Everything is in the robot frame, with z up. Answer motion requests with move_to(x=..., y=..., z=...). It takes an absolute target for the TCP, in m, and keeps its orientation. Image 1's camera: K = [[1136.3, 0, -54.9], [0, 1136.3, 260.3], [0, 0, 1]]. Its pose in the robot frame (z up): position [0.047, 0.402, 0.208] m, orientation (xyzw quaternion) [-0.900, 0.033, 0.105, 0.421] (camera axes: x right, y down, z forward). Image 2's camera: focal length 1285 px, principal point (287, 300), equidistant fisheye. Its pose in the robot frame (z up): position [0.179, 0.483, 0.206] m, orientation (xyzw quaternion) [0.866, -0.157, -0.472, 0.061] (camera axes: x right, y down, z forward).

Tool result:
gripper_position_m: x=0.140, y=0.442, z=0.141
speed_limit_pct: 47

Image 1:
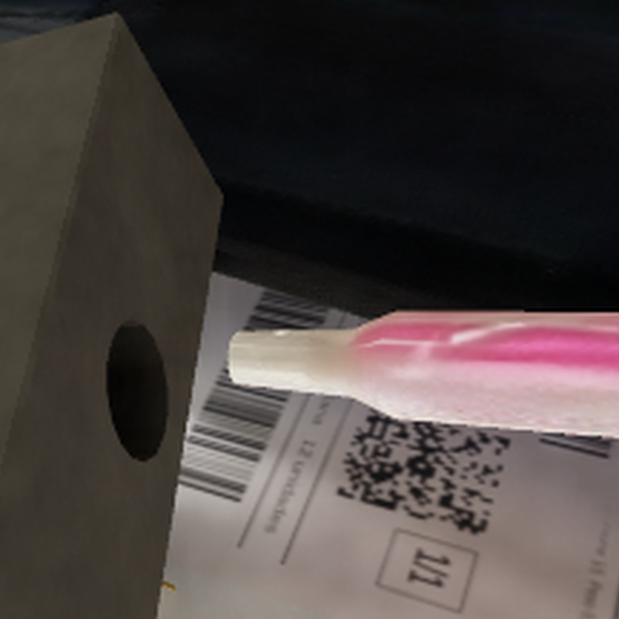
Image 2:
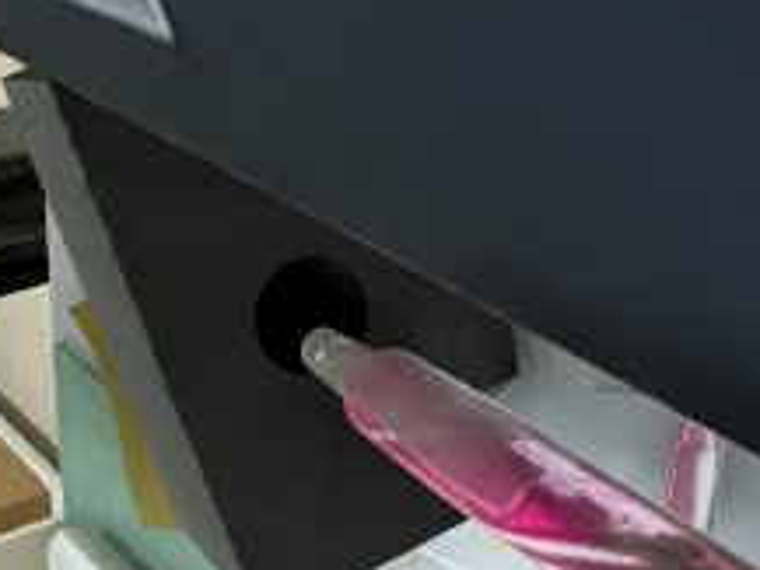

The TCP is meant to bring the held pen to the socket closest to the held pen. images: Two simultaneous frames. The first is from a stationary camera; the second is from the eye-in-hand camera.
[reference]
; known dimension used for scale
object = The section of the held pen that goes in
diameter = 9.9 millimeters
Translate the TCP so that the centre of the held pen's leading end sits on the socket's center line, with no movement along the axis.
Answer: move_to(x=0.141, y=0.442, z=0.137)
